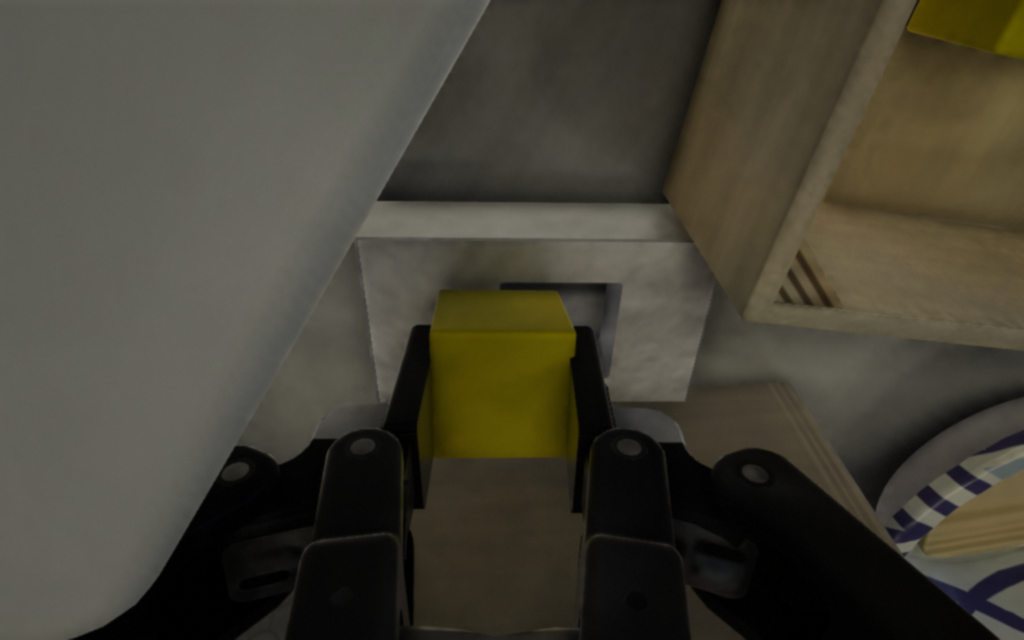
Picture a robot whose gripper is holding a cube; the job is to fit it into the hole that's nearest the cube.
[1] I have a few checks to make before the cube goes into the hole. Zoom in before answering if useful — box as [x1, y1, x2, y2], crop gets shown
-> [330, 230, 700, 600]
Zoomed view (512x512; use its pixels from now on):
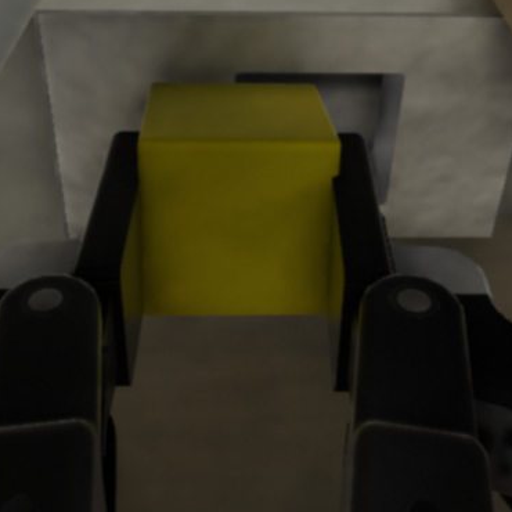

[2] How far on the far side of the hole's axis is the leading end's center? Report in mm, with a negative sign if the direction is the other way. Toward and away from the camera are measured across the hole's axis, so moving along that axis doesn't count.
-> -2.4

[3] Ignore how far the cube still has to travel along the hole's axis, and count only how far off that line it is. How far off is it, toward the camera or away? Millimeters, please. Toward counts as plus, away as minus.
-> +2.4 mm

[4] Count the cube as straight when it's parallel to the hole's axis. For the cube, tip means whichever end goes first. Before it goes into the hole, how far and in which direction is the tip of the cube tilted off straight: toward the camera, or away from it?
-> 14.2° away from the camera

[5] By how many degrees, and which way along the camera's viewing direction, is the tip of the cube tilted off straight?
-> 14.2° away from the camera

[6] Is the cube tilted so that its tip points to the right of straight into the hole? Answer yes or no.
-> no

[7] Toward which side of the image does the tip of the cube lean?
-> Left

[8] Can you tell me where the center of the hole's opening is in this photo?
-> [314, 142]

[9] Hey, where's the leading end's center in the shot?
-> [232, 158]

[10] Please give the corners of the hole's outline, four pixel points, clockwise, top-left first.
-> [234, 72], [405, 73], [385, 205], [233, 205]

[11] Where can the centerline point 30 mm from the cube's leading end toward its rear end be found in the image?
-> [238, 232]

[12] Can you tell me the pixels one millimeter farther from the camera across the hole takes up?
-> 4.2

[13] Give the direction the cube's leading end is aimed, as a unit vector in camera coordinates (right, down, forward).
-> [-0.06, -0.34, 0.94]

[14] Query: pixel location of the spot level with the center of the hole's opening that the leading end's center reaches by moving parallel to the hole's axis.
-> [231, 140]

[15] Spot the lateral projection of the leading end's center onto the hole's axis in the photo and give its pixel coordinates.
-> [317, 161]

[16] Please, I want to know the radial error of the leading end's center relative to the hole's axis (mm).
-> 16.2 mm
